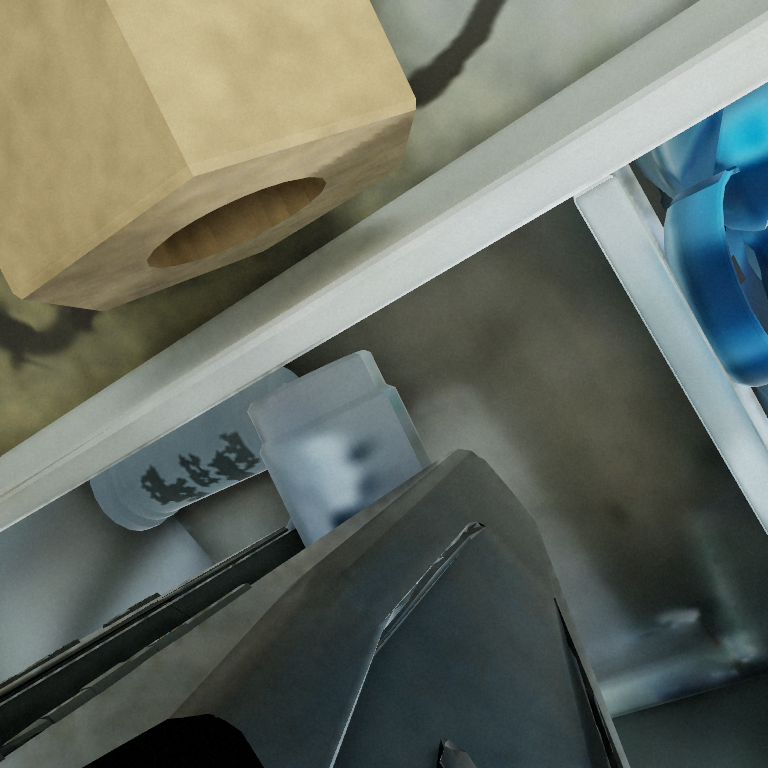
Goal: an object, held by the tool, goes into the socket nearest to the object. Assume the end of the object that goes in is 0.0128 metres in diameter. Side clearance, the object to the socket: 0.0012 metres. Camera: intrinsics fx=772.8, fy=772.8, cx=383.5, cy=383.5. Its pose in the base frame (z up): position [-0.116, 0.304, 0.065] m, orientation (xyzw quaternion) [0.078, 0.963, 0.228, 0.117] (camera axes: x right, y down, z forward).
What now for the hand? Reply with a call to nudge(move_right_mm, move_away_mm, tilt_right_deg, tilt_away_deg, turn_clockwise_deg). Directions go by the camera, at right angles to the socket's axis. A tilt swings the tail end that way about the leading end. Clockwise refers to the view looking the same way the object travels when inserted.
nudge(0.5, -4.9, 0, 3, 0)
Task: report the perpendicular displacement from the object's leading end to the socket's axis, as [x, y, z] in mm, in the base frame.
[-2.2, -2.0, 4.0]
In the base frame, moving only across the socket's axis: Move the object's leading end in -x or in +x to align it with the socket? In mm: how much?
-x, 2 mm
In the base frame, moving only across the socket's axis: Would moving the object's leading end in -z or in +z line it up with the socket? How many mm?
+z, 4 mm
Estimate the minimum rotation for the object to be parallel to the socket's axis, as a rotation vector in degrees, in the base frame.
[-3, -1, -1]
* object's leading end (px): (307, 377)
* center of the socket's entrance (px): (238, 224)
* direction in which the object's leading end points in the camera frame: [-0.44, -0.90, 0.00]
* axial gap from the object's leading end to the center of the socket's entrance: 13 mm
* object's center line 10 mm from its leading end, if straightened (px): (358, 482)
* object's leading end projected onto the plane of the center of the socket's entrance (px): (238, 237)
